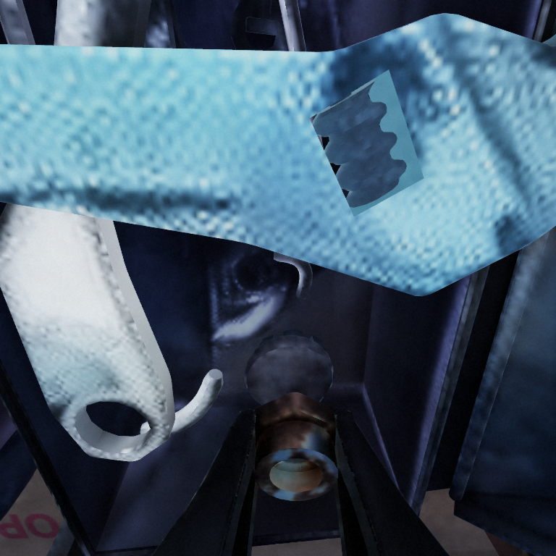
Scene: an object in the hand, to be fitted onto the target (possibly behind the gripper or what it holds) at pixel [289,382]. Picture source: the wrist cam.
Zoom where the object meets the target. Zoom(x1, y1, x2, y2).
zoom(210, 300, 400, 490)
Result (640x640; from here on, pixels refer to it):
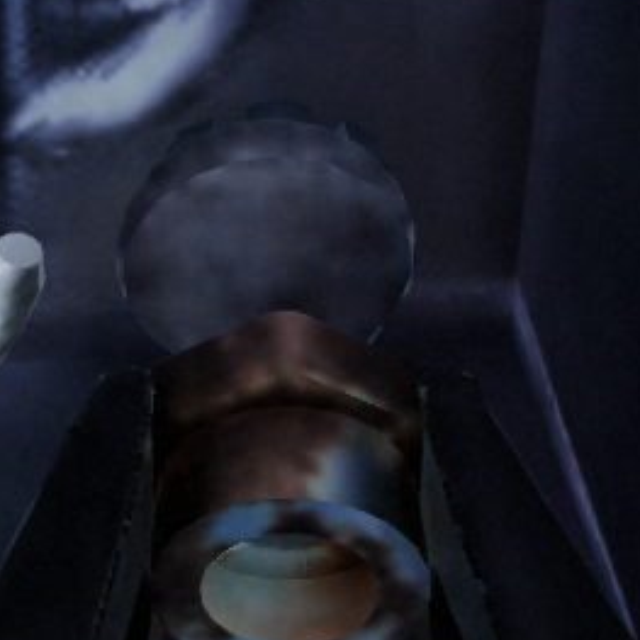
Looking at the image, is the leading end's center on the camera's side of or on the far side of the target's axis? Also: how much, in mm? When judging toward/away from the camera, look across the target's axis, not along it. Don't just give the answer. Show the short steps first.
Leading end at (284, 417), target at (268, 279)
Gap along the axis ≈ 15.2 mm
Pushed straight on, it lands at (269, 293)
Its miss has a component of 14.2 px away from the camera
Scale that way ≈ 7.25 px/mm
Offset = 14.2 / 7.25 = 2.0 mm
So: Far side, 2.0 mm
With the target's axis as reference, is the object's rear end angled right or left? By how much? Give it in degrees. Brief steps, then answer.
Leading end at (284, 417)
10 mm back along its center line: (287, 519)
If it were straight, that would be at (296, 519)
The difference has a component of 9.1 px left
At about 12.08 px/mm, that's 9.1 / 12.08 = 0.8 mm
Its rear end leans asin(0.8 / 10) = 5° that way, so its leading end points right
So: Left, 5°
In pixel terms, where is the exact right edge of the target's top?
(414, 261)
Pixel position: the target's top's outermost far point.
(280, 383)
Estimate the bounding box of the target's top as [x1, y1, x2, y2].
[123, 163, 410, 381]
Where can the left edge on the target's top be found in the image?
(122, 297)
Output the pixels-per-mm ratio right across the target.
9.7
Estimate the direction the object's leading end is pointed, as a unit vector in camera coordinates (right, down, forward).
[0.02, -0.43, 0.90]
